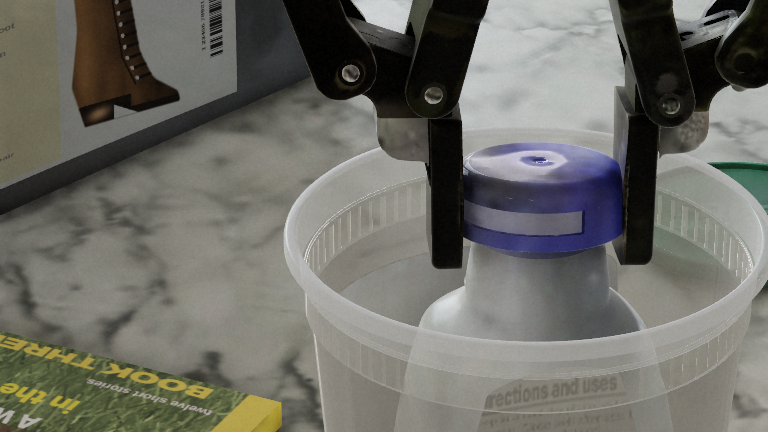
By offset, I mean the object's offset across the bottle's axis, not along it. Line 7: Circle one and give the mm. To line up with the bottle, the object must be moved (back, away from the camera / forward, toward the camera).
Back, away from the camera, 5.0 mm
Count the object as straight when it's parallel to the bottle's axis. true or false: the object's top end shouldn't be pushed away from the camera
true
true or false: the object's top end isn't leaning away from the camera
false
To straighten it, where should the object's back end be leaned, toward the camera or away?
It should be leaned toward the camera.
